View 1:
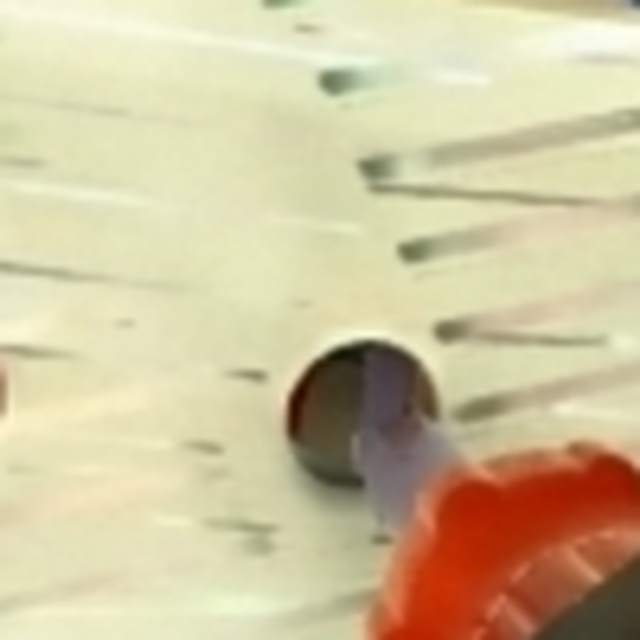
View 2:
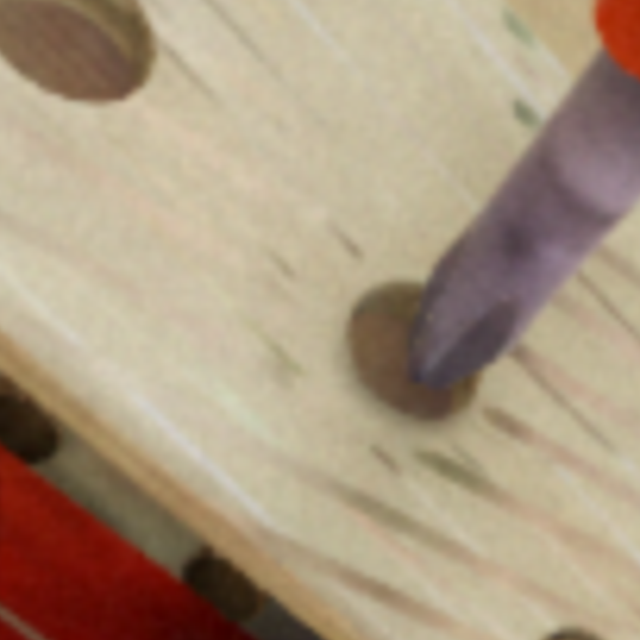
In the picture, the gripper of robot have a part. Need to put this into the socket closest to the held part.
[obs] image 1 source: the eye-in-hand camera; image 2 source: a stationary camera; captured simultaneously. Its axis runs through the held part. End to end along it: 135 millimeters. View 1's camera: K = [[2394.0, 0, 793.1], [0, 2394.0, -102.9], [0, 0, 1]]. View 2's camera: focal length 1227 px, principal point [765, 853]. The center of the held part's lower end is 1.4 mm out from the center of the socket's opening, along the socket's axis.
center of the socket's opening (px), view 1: [362, 414]
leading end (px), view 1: [379, 442]
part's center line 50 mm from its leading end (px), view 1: [514, 584]
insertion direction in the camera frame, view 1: [-0.38, -0.14, 0.92]
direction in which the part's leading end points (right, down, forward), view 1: [-0.37, -0.01, 0.93]
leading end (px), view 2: [422, 370]
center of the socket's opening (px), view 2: [417, 349]
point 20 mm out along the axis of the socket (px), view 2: [487, 269]
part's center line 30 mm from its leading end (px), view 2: [553, 210]
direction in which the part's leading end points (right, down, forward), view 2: [-0.60, 0.16, 0.78]
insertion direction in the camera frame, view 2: [-0.57, 0.04, 0.82]
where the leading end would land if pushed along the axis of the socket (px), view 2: [418, 374]
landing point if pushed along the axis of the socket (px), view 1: [376, 437]
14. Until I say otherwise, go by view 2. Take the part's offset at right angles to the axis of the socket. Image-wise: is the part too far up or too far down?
Too far down
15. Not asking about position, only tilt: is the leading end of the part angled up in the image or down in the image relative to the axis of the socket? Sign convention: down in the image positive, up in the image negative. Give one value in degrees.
7
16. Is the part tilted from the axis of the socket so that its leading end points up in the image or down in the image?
down
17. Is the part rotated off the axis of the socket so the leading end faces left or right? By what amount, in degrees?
left, 3°
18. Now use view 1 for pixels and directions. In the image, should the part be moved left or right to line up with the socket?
Left
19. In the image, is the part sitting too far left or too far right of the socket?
Right
